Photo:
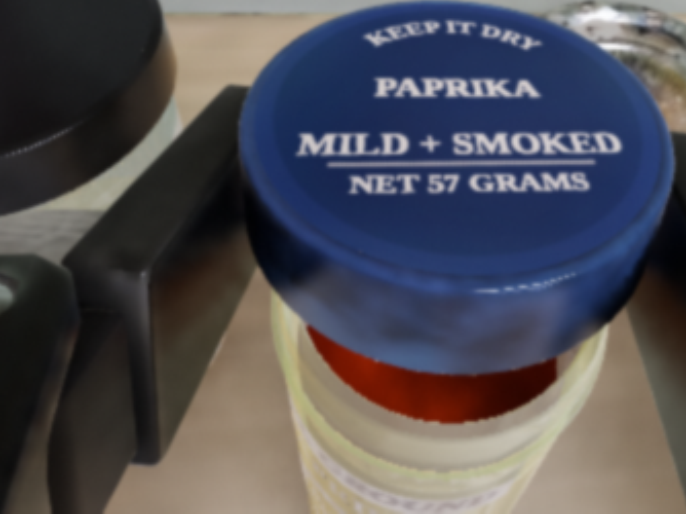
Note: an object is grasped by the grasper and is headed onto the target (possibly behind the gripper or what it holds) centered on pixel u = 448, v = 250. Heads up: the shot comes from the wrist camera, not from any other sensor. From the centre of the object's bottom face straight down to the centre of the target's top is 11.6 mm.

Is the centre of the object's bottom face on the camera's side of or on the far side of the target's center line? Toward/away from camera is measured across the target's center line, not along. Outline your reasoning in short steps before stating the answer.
Bottom at (451,180), target at (448,250)
Gap along the axis ≈ 11.6 mm
Pushed straight on, it lands at (443,228)
Its miss has a component of 20.9 px away from the camera
Scale that way ≈ 6.57 px/mm
Offset = 20.9 / 6.57 = 3.2 mm
=> Far side

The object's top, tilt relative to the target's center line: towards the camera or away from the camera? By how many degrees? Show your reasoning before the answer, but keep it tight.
Bottom at (451,180)
10 mm back along its center line: (458,120)
If it were straight, that would be at (459,130)
The difference has a component of 10.3 px away from the camera
At about 6.5 px/mm, that's 10.3 / 6.5 = 1.6 mm
Its top leans asin(1.6 / 10) = 9° that way, so its bottom points towards the camera
=> 9° away

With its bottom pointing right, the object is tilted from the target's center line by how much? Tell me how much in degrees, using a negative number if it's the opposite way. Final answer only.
2

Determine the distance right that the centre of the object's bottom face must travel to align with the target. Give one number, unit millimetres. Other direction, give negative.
1.2

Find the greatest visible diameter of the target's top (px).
341

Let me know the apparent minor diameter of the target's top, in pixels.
317

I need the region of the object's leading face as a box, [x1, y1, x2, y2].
[244, 63, 651, 376]

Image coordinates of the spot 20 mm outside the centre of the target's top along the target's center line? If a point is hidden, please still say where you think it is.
(464,162)
